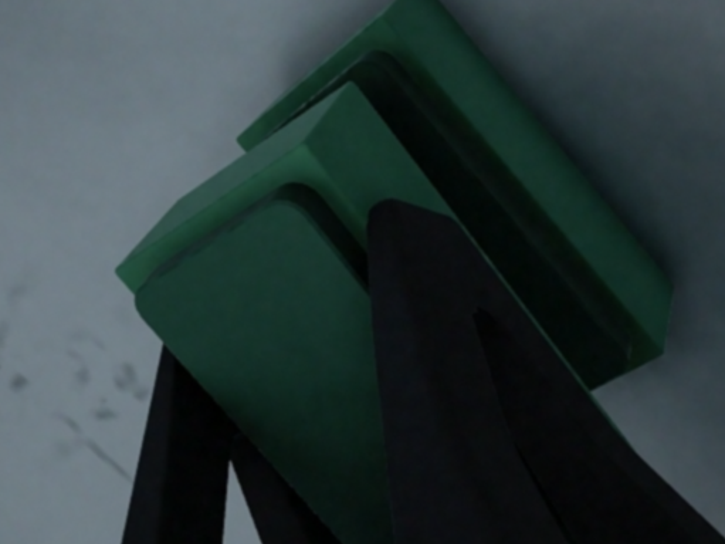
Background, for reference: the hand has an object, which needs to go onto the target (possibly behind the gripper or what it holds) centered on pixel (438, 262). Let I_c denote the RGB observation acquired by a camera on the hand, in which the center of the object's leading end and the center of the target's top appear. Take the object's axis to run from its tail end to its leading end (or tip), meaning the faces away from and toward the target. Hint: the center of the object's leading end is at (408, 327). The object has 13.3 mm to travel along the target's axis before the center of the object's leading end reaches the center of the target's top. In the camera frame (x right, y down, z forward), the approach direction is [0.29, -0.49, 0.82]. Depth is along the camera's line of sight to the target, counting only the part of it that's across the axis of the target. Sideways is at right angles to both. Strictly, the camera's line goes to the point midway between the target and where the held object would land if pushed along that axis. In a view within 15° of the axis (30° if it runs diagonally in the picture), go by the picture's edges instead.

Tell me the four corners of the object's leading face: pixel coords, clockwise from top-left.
(176, 200), (352, 78), (637, 451), (453, 527)
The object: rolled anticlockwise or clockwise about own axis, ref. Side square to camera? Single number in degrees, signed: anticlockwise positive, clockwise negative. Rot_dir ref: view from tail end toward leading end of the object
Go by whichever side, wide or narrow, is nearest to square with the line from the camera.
-34
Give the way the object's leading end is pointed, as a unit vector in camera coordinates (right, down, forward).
[0.24, -0.48, 0.85]
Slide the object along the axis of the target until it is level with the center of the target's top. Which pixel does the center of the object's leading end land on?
(434, 277)
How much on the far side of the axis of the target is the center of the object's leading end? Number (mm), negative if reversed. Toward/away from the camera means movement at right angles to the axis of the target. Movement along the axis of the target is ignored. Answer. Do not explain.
2.7
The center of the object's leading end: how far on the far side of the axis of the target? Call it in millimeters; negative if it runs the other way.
2.7
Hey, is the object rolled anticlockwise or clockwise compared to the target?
Clockwise
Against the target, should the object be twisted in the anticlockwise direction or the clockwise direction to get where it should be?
anticlockwise
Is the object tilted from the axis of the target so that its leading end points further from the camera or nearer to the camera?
Further
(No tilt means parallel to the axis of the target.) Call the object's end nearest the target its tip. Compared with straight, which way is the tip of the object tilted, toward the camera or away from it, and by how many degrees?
Away from the camera, 2°
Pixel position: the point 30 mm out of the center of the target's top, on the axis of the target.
(374, 384)
